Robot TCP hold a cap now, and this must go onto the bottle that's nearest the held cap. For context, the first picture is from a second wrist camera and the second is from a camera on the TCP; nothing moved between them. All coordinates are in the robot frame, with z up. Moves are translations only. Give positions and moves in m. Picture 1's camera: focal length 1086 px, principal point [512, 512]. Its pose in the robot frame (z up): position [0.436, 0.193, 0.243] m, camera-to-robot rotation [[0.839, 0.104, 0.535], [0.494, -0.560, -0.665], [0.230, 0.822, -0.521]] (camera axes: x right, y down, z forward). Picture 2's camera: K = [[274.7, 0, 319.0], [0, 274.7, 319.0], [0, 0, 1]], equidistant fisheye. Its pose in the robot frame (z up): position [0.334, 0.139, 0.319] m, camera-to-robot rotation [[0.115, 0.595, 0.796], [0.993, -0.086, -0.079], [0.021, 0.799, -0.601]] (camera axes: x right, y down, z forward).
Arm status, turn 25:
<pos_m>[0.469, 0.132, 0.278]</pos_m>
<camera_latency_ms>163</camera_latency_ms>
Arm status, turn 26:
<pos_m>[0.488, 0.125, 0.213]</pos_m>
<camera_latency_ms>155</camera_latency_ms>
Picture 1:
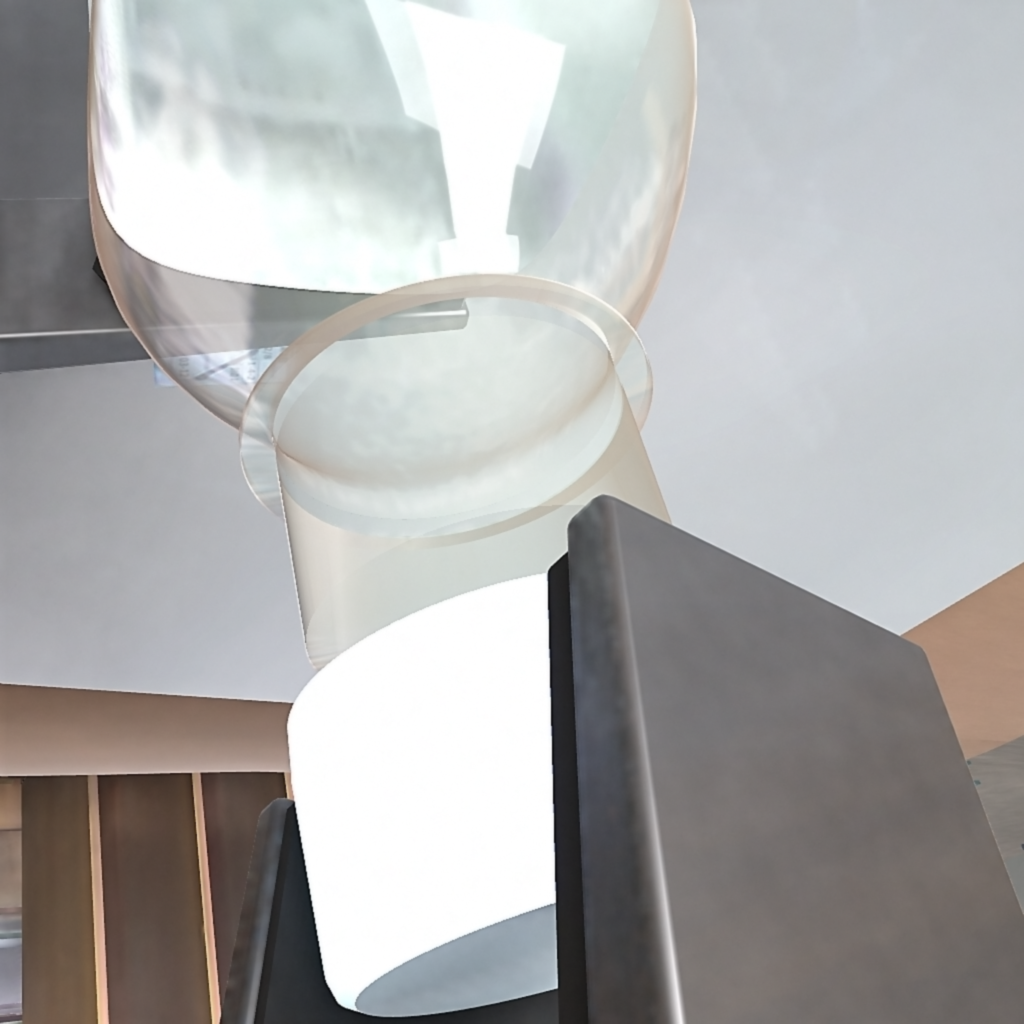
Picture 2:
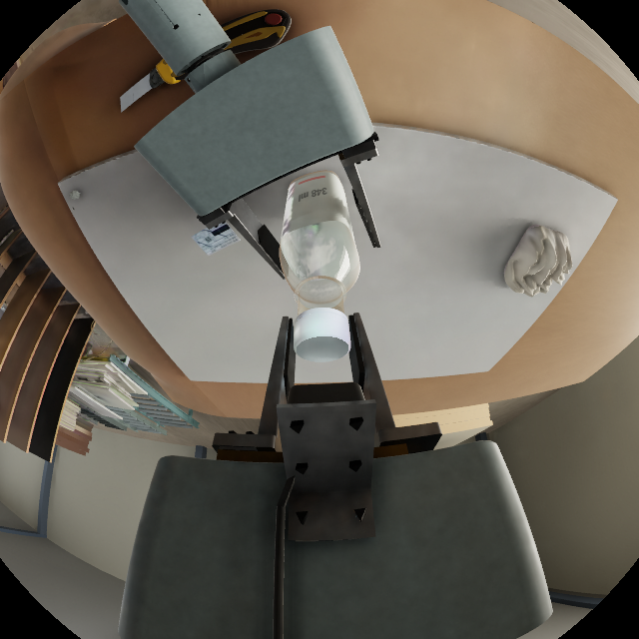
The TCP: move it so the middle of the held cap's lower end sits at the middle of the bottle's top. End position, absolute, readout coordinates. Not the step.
[0.488, 0.125, 0.206]
